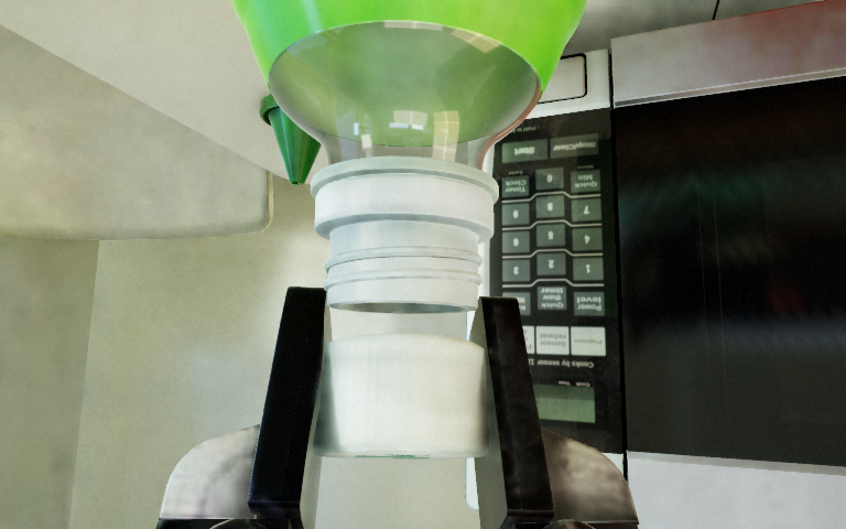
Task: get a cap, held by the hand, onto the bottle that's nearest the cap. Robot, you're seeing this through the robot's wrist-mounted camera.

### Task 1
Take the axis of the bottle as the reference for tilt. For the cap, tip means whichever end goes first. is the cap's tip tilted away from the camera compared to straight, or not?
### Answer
yes
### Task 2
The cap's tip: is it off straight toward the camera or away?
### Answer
Away, by 11.9°.
